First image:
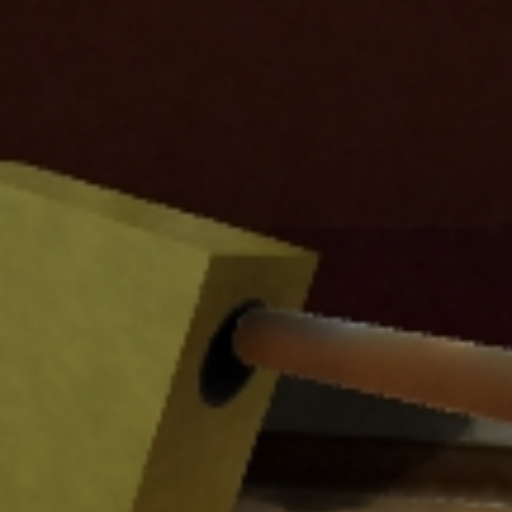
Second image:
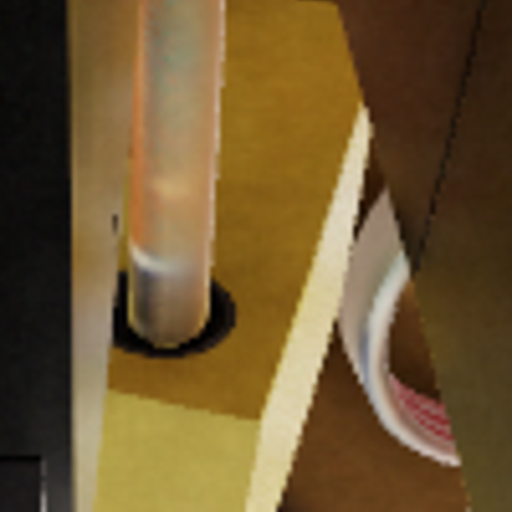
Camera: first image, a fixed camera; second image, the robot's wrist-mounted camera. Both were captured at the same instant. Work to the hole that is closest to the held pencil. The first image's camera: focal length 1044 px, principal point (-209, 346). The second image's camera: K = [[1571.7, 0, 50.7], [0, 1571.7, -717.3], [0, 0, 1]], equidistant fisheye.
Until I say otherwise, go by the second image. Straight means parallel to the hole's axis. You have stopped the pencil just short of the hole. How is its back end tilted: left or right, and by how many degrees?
Left, 3°

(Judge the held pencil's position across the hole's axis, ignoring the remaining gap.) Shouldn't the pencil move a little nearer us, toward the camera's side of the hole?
No

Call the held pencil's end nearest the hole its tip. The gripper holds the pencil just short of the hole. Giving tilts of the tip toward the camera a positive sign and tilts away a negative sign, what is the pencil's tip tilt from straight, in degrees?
-9°

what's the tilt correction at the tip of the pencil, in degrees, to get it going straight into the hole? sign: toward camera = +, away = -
+9°

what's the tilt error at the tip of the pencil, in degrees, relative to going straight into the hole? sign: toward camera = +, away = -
-9°
